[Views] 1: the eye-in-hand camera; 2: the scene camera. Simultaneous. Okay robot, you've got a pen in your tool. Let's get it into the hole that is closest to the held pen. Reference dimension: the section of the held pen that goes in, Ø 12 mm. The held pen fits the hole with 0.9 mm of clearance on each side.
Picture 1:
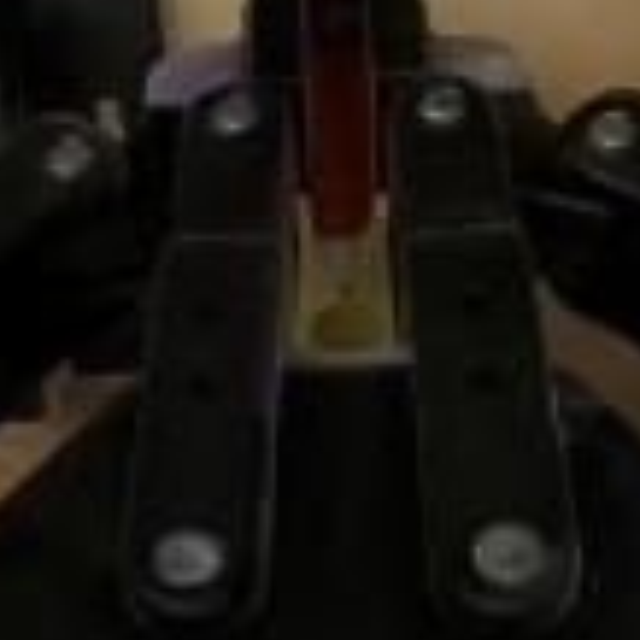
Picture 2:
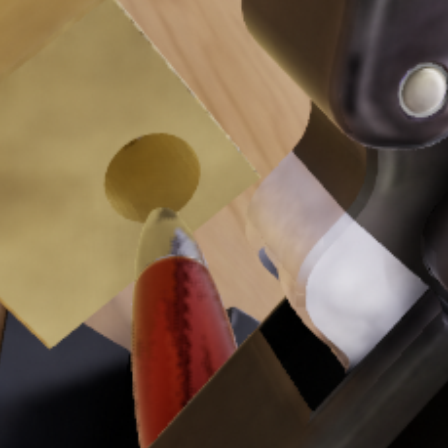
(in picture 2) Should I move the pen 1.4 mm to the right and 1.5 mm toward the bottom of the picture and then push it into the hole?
Not yet. That move goes the wrong way. Swing the pen's rear end 11 degrees to the right and 8 degrees toward the top of the picture, pivoting on its leading end. Shift the pen 1.4 mm to the right and 1.5 mm toward the top of the picture. Then push it straight in.
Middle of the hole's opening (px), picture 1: [348, 333]
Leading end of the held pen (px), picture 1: [344, 293]
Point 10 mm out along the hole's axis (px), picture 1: [346, 299]
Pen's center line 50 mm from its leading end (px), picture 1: [335, 31]
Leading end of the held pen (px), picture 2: [161, 217]
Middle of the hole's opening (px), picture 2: [152, 178]
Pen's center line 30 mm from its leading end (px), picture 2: [186, 363]
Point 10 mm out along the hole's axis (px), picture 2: [173, 208]
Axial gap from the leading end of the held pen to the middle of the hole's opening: 8.9 mm
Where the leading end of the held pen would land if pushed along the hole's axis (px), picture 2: [144, 189]
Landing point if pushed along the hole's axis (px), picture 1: [346, 323]
